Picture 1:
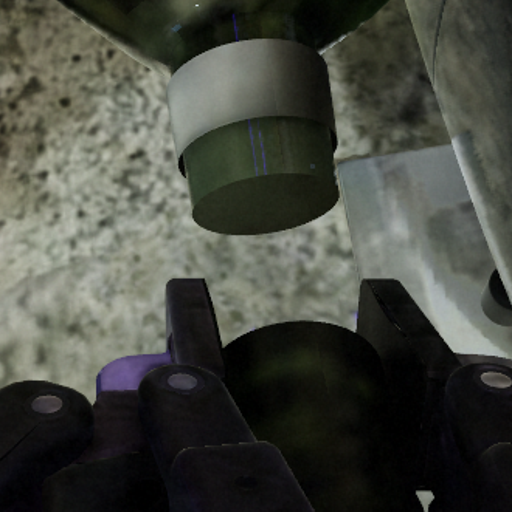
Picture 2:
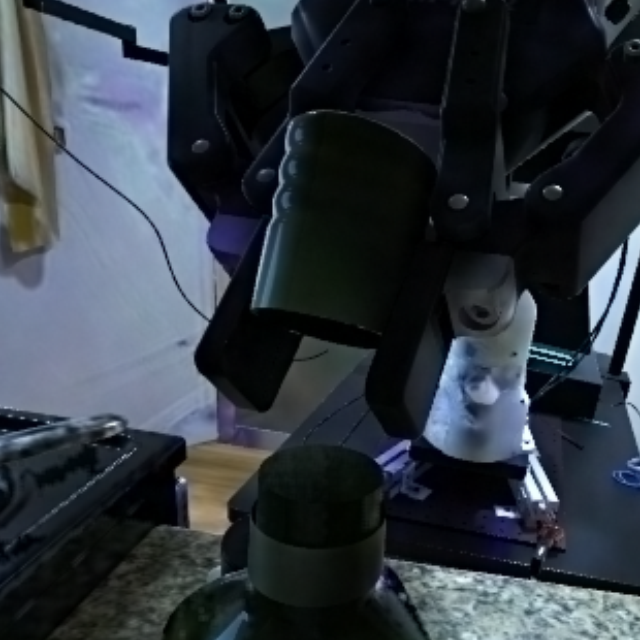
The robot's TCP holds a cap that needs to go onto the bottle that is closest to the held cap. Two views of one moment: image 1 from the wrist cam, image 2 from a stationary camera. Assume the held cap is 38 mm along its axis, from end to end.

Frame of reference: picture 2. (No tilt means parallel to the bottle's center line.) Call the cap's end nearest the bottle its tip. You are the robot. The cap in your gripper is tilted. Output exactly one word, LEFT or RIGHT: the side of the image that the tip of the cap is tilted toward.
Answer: LEFT
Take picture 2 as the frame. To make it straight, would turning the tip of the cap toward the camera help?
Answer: No
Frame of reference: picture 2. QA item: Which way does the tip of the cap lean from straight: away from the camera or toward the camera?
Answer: The tip leans 26.1° toward the camera.
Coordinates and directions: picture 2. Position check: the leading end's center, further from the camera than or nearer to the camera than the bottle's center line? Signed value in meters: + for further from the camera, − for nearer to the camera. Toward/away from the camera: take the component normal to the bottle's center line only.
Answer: -0.0002
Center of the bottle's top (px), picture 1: (265, 206)
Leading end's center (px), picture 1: (292, 382)
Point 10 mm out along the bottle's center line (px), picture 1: (273, 256)
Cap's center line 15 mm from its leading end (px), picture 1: (305, 455)
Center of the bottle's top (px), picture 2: (323, 471)
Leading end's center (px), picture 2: (330, 331)
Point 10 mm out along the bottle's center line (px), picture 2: (325, 432)
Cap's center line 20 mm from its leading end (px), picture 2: (349, 236)
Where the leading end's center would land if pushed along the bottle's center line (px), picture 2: (322, 472)
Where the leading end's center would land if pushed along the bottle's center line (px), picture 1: (264, 207)
